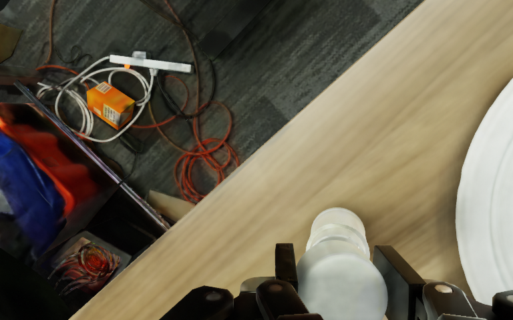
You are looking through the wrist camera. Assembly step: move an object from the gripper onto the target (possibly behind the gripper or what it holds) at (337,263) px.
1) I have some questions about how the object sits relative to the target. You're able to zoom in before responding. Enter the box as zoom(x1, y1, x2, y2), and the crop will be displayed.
zoom(260, 100, 480, 320)
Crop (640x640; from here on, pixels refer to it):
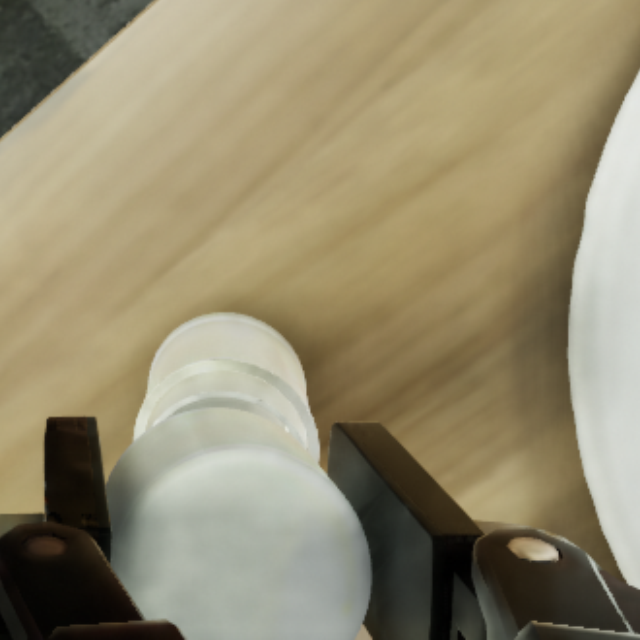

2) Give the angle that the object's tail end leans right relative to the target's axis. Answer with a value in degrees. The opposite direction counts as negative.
11

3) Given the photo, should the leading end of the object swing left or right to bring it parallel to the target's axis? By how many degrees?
11 degrees right

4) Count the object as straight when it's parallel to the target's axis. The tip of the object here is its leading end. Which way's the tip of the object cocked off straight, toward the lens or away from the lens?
Away

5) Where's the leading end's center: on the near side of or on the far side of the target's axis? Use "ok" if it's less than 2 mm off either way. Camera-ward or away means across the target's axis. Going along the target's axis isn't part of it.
Near side

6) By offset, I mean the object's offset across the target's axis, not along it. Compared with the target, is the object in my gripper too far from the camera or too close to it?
It's too close to the camera.
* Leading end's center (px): [214, 522]
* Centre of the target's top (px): [224, 474]
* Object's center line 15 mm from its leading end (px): [236, 564]
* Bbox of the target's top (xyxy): [138, 391, 312, 555]
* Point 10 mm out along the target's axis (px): [224, 498]
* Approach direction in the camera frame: [0.20, -0.15, 0.97]
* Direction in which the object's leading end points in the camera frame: [0.01, -0.05, 1.00]

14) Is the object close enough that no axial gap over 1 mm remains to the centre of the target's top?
No
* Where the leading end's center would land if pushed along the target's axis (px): [216, 427]
